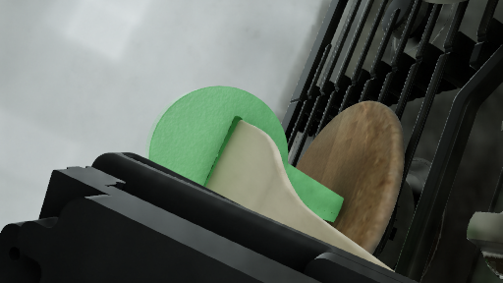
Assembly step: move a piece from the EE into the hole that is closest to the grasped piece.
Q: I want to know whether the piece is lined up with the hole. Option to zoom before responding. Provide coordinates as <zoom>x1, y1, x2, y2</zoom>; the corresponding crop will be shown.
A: <zoom>160, 100, 320, 260</zoom>
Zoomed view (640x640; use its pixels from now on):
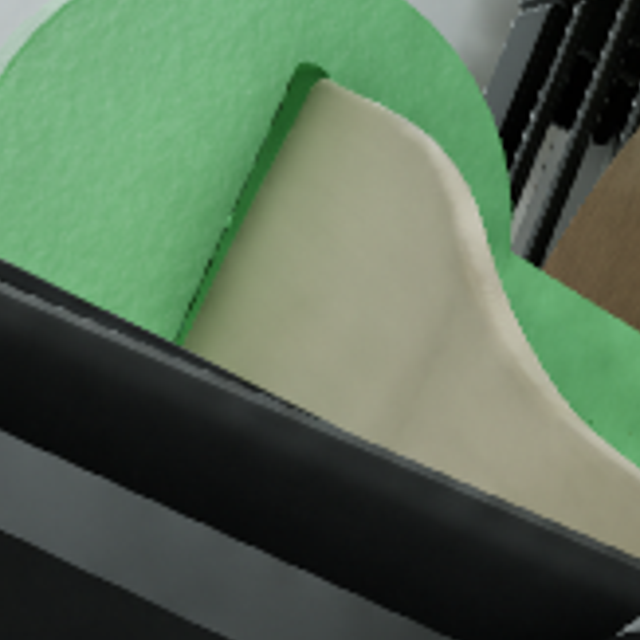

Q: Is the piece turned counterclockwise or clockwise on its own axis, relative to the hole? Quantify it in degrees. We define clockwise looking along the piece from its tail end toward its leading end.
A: clockwise, 1°

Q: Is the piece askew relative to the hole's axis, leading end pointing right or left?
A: left

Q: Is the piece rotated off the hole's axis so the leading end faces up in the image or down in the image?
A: up

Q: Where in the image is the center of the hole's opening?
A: (243,228)

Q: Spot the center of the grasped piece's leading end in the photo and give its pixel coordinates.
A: (245,229)

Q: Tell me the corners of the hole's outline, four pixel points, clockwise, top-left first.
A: (300,57), (332,72), (185,400), (153,387)

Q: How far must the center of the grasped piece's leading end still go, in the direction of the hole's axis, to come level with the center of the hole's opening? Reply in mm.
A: Can't tell exactly from nearly end-on: about 0 to 22 mm. A look from the side would settle it.

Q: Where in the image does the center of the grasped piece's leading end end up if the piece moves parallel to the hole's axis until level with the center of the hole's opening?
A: (240,227)
